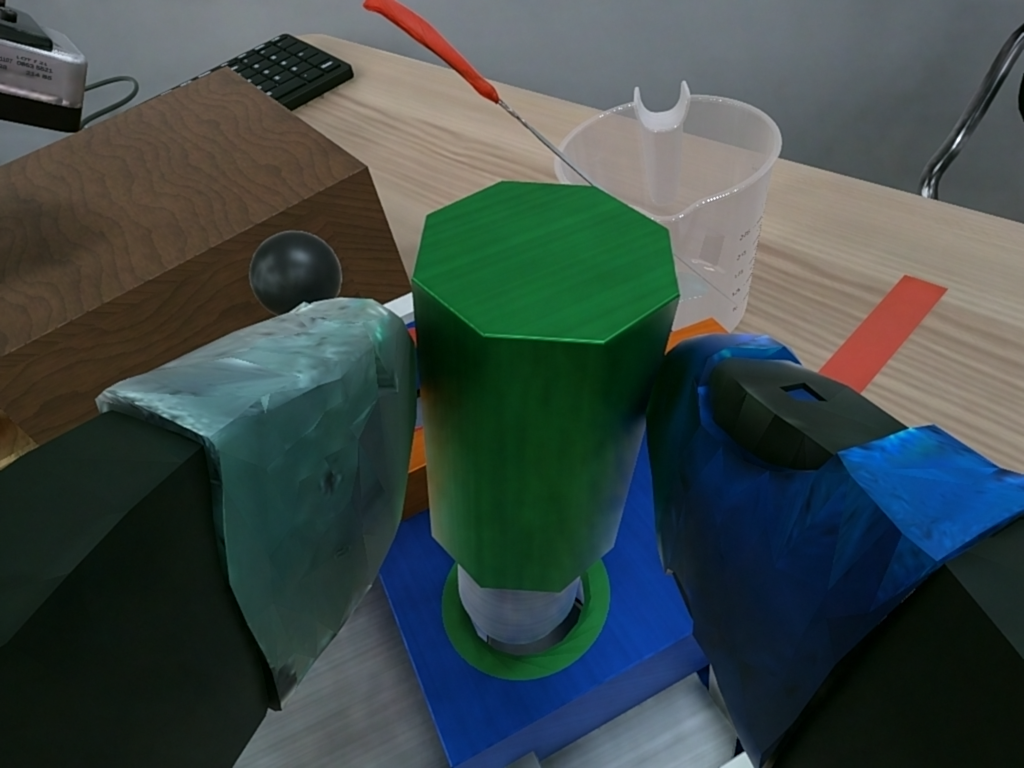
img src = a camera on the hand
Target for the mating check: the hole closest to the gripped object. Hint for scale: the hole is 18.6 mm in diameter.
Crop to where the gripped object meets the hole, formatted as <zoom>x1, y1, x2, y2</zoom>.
<zoom>170, 228, 710, 768</zoom>
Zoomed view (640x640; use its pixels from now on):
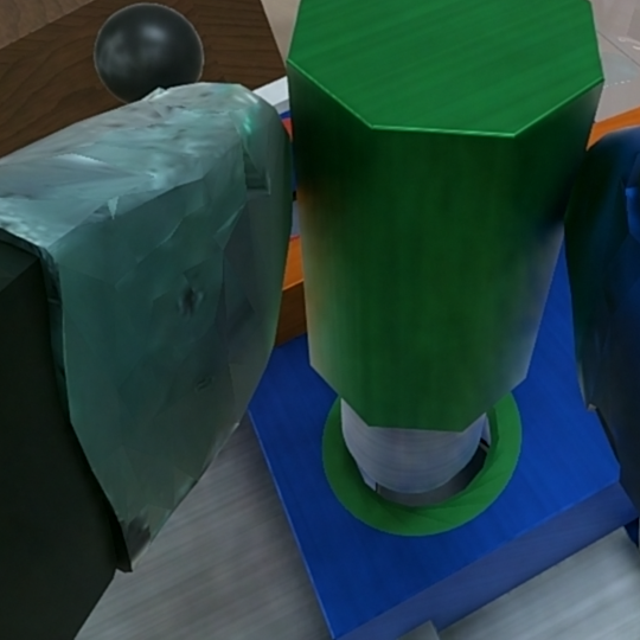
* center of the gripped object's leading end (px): [410, 438]
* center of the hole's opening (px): [420, 433]
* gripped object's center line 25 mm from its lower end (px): [420, 327]
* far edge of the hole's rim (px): [397, 373]
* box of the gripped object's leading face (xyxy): [350, 386, 469, 496]
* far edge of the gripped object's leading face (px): [392, 387]
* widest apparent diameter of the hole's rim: 149 px
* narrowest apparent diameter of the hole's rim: 134 px
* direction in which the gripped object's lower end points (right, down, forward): [-0.04, 0.68, 0.73]
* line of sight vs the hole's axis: 29°
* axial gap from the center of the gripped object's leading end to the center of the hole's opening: 6 mm
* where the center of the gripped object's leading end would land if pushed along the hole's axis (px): [418, 460]
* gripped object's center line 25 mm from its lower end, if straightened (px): [368, 328]

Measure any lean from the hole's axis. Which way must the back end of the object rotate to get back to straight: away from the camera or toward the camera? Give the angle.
Away from the camera, 4°

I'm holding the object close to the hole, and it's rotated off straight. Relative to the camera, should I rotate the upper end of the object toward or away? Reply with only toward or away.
away

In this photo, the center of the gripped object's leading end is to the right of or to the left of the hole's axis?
left

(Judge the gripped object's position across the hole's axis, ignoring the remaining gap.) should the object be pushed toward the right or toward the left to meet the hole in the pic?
toward the right

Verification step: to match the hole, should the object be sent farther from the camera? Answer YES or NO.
YES
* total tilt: 13°
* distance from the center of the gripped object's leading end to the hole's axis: 4 mm
